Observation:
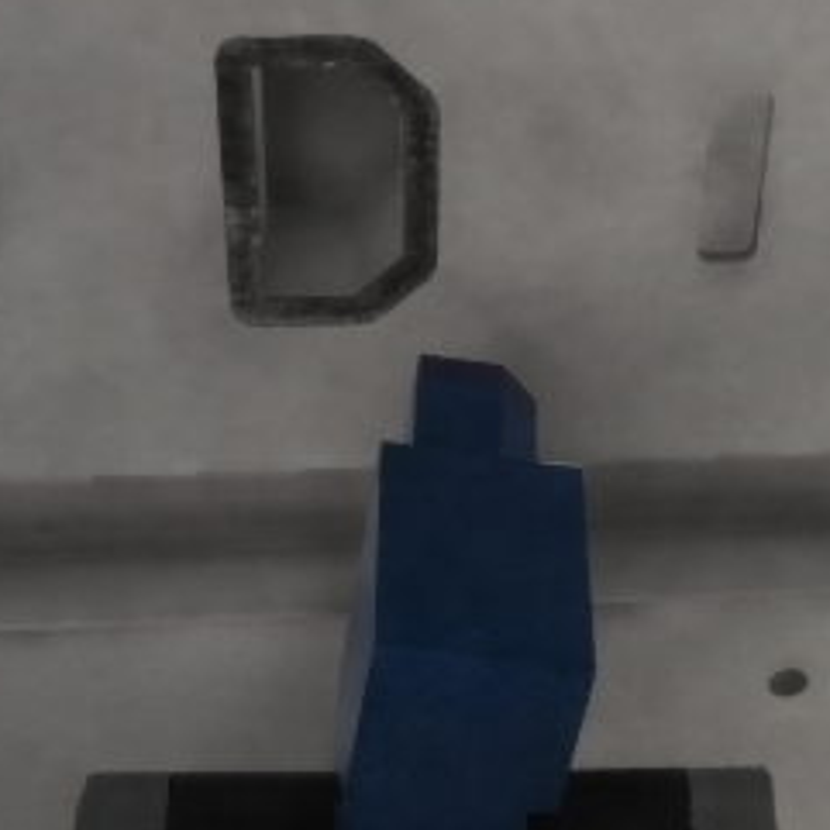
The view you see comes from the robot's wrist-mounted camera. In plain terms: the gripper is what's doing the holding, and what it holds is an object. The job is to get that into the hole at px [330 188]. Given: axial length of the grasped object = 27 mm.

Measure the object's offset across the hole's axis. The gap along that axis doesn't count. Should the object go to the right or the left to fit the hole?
It should go to the left.
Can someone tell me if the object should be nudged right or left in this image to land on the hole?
It should be nudged left.
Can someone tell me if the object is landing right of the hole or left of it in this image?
It's landing right of it.
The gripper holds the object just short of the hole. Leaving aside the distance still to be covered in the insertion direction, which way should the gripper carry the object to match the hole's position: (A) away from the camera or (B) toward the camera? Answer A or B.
B
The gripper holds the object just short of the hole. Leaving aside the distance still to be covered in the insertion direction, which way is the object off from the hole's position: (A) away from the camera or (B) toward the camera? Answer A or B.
A
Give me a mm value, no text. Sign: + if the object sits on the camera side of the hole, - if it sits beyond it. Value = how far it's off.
-13.6
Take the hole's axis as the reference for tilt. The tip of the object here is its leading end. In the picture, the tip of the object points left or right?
right
